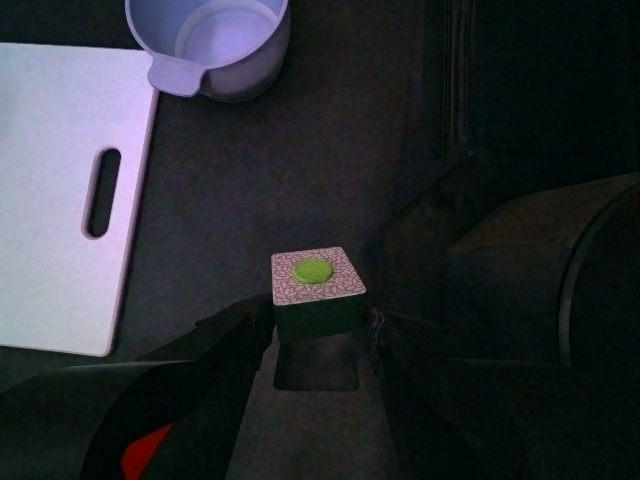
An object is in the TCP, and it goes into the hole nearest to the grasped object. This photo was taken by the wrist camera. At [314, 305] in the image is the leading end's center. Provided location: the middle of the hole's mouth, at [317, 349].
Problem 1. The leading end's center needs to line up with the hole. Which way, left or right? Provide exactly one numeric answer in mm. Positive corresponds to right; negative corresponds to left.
0.3

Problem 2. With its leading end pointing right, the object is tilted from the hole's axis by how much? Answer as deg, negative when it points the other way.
-1

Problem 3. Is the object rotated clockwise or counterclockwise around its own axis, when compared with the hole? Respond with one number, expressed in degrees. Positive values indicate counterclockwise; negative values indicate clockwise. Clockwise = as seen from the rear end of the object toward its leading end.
13

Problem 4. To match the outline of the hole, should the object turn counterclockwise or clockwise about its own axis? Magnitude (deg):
Clockwise, 13°

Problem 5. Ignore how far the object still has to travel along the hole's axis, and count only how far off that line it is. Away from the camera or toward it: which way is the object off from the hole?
away

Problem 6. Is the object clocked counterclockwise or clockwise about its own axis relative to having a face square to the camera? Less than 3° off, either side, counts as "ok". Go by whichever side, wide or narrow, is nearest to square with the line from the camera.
Counterclockwise

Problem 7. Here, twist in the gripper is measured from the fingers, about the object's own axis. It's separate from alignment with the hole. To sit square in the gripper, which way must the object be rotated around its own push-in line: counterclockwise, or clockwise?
It must be rotated clockwise, by 12 degrees.

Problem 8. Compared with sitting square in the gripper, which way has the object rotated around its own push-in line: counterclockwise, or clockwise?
It has rotated counterclockwise, by 12 degrees.
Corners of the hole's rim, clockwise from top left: [285, 318], [351, 318], [361, 391], [271, 390]
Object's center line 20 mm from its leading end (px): [314, 272]
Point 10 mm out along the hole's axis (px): [316, 337]
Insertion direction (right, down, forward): [0.02, 0.88, 0.48]
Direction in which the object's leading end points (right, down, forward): [0.01, 0.89, 0.47]
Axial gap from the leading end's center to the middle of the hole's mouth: 28.8 mm
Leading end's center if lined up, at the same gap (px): [315, 310]
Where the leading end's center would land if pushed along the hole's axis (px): [316, 344]
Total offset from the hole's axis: 3.3 mm
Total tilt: 1°
